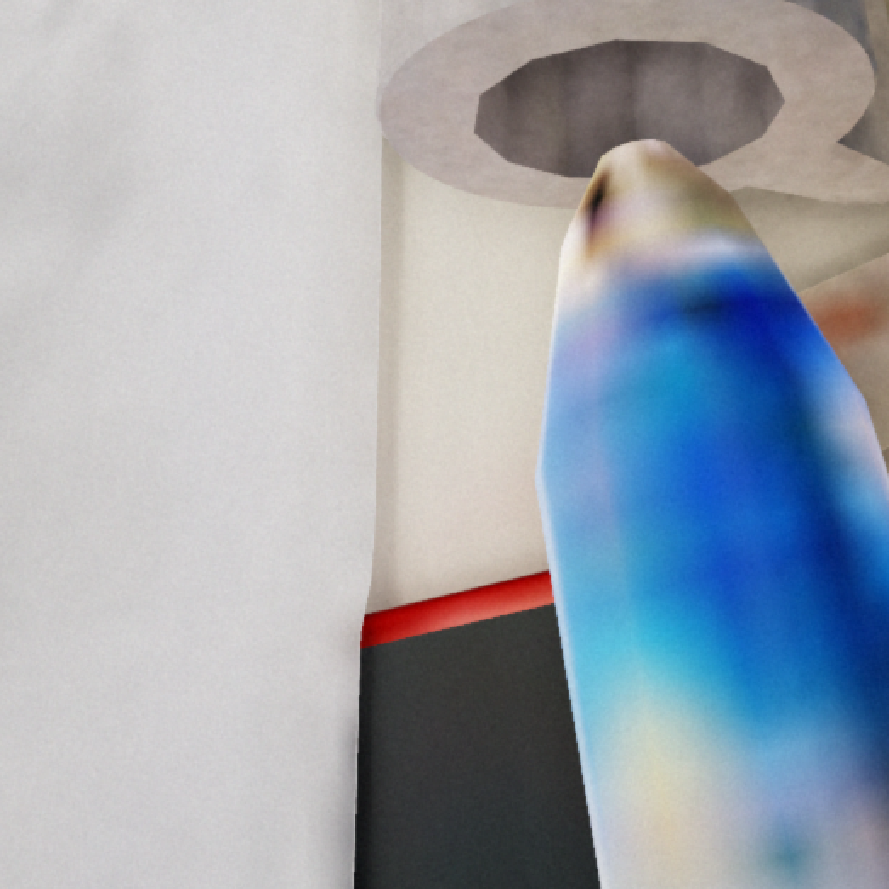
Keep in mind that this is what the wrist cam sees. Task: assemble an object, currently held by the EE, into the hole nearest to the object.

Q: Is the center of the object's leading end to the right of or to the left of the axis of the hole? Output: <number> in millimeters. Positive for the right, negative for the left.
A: 0.2
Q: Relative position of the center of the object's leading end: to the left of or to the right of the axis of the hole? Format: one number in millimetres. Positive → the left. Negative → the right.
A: -0.2
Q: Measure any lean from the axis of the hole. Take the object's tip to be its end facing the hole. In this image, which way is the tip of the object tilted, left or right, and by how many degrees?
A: Left, 8 degrees
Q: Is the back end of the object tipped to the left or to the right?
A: right
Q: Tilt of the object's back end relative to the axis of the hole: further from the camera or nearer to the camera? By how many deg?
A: 1° further
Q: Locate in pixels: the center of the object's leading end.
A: (634, 156)
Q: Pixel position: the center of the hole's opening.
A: (629, 117)
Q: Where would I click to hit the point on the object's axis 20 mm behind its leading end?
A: (693, 406)
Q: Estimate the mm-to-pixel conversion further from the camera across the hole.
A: 5.4
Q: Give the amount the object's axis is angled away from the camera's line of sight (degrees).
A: 67
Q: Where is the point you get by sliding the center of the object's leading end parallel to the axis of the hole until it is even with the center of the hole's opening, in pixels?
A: (631, 117)
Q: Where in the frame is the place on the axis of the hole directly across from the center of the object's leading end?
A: (632, 156)
